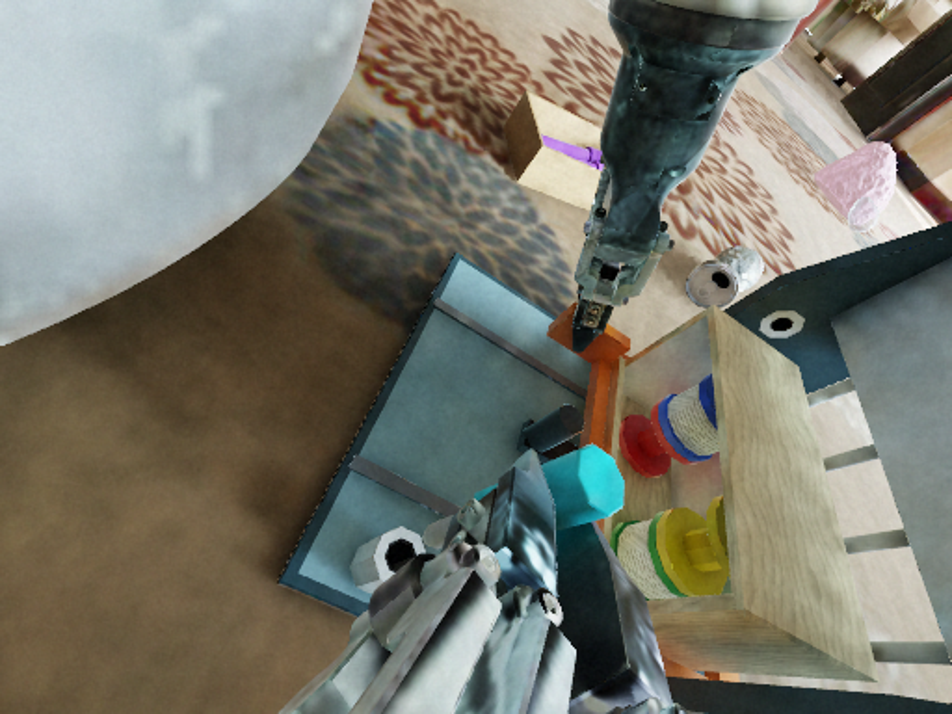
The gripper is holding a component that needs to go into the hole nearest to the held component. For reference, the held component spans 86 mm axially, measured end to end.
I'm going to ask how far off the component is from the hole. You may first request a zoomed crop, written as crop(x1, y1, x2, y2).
crop(310, 450, 500, 640)
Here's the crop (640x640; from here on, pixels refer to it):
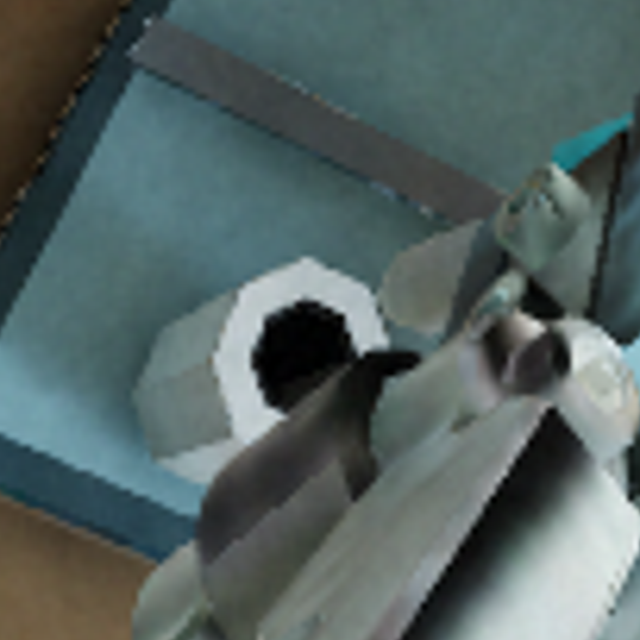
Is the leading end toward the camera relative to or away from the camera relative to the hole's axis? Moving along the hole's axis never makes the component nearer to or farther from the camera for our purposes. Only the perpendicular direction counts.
away
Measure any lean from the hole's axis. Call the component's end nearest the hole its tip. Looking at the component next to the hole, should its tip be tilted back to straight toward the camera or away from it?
Its tip should be tilted back away from the camera.
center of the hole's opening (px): [305, 358]
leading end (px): [397, 297]
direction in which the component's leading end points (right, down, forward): [-0.57, 0.45, 0.68]
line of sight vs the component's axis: 31°
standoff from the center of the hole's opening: 24.2 mm
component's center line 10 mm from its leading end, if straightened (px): [434, 281]
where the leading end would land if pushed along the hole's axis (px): [321, 330]
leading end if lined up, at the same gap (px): [380, 328]
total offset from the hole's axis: 3.8 mm
